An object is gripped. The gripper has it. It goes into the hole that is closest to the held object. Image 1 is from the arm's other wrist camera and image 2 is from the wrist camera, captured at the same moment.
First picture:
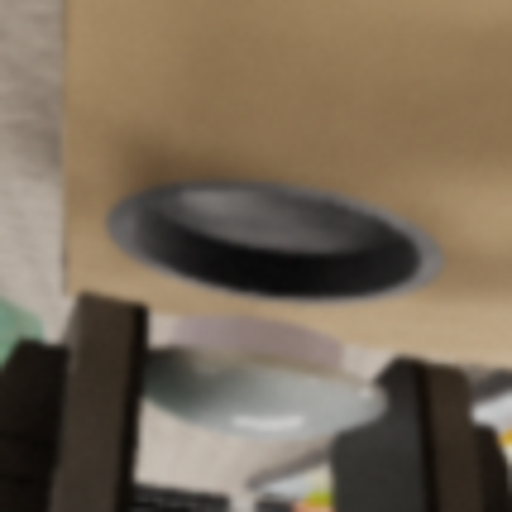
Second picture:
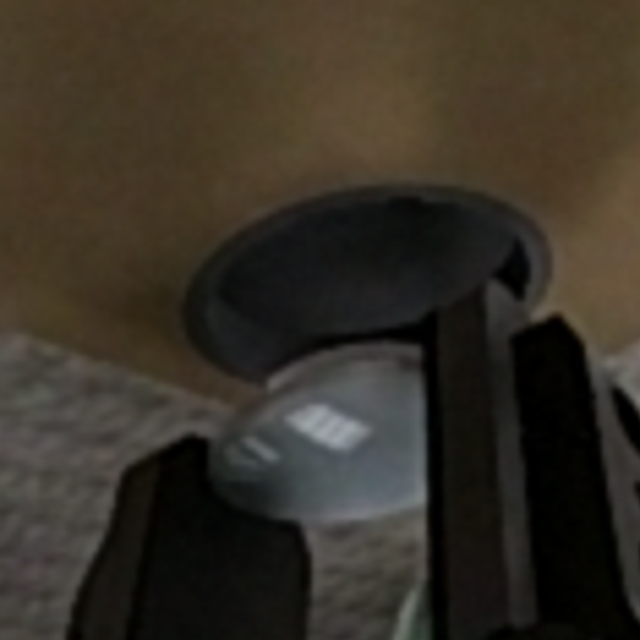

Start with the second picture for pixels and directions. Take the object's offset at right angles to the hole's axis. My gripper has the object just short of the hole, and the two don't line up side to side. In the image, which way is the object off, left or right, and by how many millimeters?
Left, 3.2 mm

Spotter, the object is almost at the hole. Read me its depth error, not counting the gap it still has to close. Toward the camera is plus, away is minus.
+2.2 mm

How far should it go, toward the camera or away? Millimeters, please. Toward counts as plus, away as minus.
-2.2 mm
